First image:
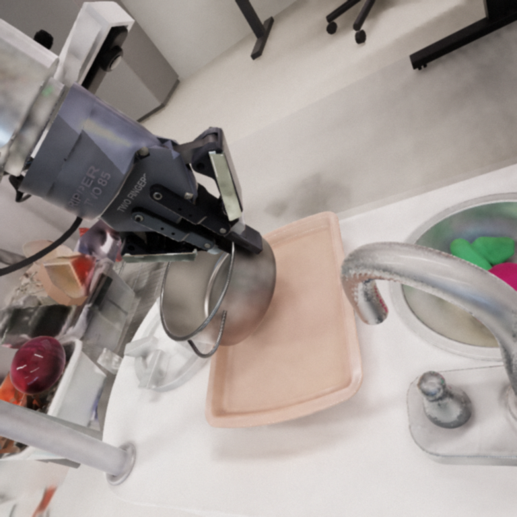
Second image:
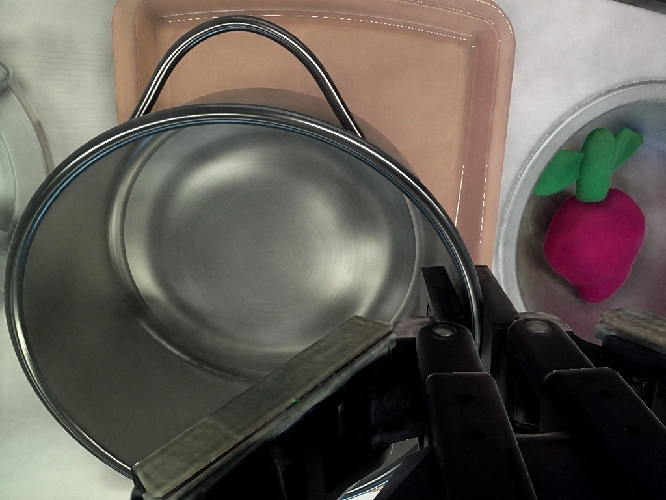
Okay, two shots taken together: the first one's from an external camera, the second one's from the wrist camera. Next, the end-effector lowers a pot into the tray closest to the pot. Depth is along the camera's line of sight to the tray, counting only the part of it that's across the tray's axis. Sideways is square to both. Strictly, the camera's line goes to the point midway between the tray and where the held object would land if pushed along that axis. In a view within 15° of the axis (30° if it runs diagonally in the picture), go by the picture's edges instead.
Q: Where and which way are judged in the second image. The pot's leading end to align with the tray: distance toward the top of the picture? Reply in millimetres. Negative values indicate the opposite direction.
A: -14.9

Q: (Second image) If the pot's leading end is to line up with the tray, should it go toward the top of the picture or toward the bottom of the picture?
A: Down

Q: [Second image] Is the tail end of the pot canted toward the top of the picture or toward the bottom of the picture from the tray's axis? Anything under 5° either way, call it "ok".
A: Down

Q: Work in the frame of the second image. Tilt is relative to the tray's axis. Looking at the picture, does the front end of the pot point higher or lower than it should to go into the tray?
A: higher

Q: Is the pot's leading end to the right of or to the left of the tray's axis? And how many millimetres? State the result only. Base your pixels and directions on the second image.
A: 25.6 mm left

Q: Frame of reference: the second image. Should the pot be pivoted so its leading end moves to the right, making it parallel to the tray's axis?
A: No

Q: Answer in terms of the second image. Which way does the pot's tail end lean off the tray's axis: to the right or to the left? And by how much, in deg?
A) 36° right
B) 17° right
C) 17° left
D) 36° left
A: C
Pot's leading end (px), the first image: (239, 289)
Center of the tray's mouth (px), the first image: (275, 306)
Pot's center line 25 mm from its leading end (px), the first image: (219, 282)
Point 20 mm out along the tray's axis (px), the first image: (264, 295)
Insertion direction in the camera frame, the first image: [0.55, 0.58, 0.60]
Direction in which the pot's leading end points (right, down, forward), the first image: [0.75, 0.32, 0.58]
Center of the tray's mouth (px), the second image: (324, 267)
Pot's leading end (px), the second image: (270, 253)
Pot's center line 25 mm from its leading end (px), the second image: (259, 289)
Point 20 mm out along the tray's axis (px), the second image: (337, 283)
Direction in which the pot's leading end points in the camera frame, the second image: [0.03, -0.44, 0.90]
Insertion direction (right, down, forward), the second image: [-0.26, -0.26, 0.93]
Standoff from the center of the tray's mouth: 25.2 mm
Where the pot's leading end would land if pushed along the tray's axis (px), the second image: (259, 235)
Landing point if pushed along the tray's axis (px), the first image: (254, 302)
